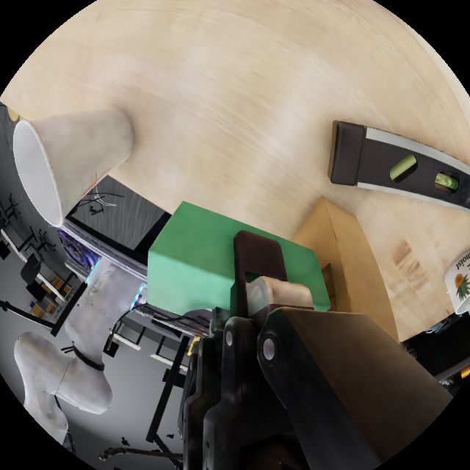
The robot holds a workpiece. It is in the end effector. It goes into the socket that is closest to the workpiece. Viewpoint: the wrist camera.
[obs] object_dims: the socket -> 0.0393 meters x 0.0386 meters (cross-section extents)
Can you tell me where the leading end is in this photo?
(301, 296)
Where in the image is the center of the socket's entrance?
(310, 309)
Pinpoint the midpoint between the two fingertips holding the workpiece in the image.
(245, 252)
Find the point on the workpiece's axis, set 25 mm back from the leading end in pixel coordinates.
(260, 284)
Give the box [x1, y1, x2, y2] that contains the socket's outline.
[288, 261, 339, 351]
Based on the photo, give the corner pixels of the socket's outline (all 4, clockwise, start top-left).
(292, 296), (330, 261), (339, 328), (288, 351)
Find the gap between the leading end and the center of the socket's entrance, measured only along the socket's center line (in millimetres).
6.8
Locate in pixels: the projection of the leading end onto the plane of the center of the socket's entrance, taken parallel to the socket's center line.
(311, 299)
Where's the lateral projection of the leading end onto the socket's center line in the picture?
(300, 305)
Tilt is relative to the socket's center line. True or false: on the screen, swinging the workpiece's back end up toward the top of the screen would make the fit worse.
False
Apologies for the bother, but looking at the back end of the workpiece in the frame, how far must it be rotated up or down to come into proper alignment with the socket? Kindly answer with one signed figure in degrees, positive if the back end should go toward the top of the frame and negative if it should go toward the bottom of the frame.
+4°
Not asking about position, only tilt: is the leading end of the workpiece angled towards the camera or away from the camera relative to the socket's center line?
Away
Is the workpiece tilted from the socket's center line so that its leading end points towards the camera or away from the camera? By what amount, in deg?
4 degrees away
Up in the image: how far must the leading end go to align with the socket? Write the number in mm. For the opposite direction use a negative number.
-4.9
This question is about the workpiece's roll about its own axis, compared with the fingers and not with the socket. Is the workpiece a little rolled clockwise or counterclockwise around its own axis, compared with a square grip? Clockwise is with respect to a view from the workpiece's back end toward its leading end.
Counterclockwise
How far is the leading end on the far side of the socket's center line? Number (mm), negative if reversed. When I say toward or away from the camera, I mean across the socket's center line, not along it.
2.5
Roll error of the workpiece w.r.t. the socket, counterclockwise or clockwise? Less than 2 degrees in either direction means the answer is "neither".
Counterclockwise
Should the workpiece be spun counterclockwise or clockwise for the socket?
Clockwise
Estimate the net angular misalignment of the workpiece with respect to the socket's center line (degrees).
6
